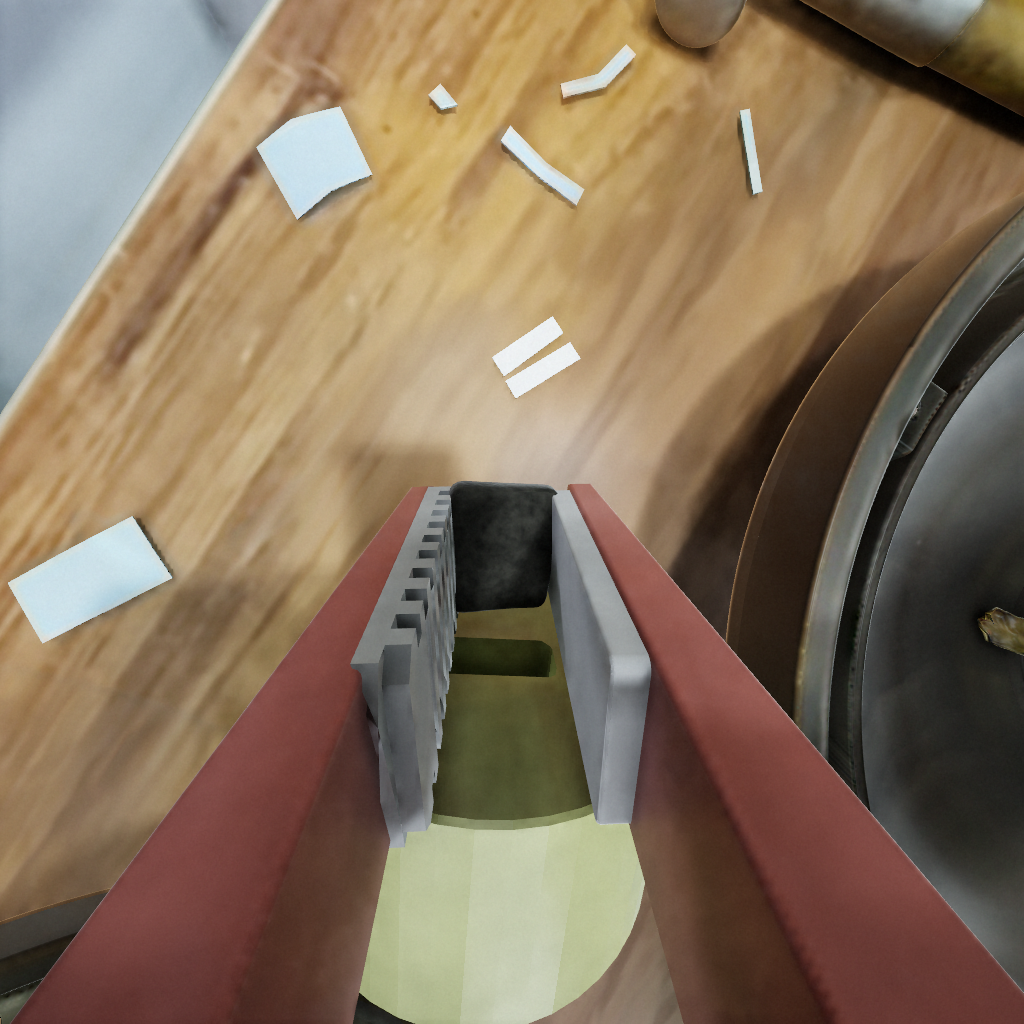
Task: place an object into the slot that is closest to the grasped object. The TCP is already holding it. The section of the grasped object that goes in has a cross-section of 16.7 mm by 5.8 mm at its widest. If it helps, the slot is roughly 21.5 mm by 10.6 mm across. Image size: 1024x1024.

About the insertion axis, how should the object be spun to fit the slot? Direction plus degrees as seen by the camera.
CW 8°
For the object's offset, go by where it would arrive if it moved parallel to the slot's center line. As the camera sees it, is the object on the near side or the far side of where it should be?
the far side
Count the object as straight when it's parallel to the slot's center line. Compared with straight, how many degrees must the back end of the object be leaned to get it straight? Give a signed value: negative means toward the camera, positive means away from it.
+5°
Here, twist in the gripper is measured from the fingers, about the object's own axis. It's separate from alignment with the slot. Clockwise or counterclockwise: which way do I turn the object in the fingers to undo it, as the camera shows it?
clockwise
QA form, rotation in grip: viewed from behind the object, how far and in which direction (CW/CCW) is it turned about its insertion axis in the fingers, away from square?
9° CCW
